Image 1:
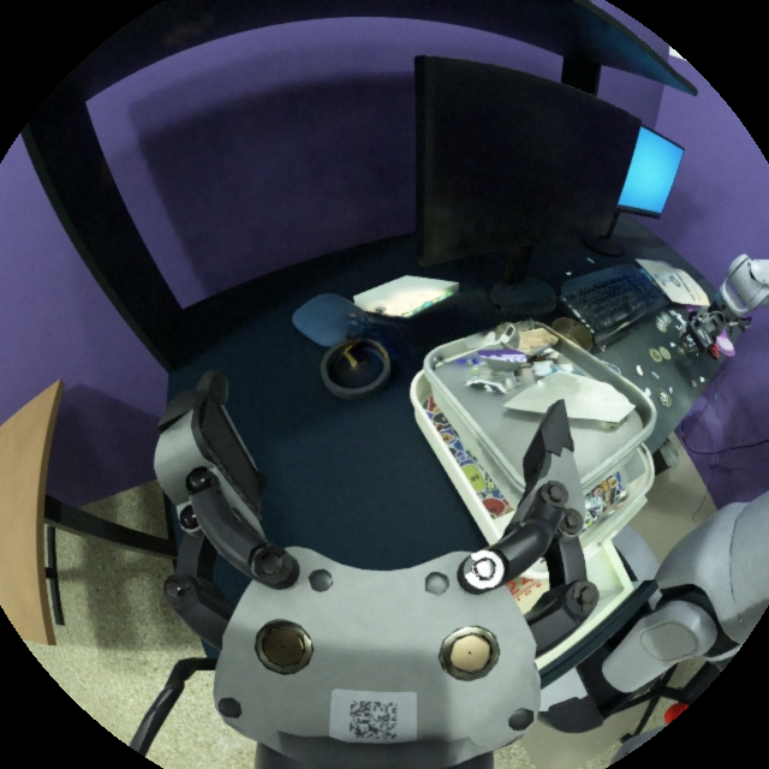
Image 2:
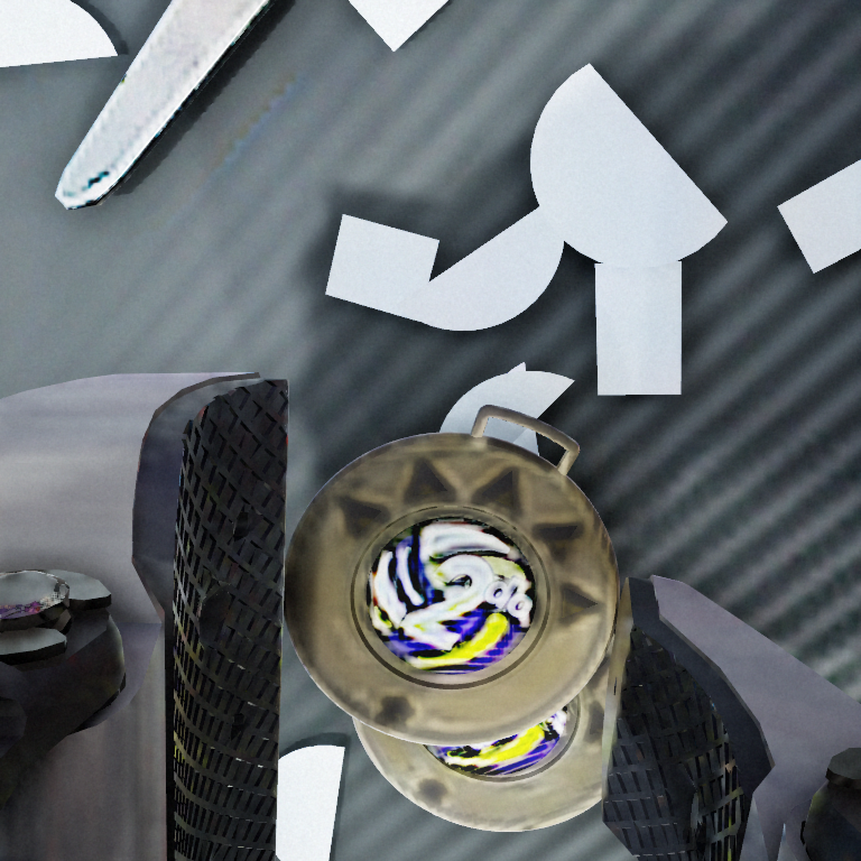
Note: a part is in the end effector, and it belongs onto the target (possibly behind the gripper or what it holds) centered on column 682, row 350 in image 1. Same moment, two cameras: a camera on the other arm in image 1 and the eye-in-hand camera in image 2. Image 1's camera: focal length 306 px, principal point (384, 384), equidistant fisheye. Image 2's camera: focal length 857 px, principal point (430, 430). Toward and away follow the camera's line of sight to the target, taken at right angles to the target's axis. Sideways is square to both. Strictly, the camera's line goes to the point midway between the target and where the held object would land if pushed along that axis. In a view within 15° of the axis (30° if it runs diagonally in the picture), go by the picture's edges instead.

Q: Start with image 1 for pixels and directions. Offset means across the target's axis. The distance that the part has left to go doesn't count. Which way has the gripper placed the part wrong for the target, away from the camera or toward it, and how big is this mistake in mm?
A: Away from the camera, 18.7 mm.
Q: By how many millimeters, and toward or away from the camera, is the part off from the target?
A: 18.7 mm away from the camera.
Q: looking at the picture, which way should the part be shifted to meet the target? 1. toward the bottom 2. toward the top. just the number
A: 1
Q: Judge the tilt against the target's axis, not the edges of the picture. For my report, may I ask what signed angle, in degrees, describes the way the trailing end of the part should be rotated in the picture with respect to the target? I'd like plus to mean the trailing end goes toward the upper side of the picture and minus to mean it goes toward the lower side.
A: +8°
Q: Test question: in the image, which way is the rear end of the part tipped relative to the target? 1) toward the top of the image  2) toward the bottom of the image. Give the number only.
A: 2
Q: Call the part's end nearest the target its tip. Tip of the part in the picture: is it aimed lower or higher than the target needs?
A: higher
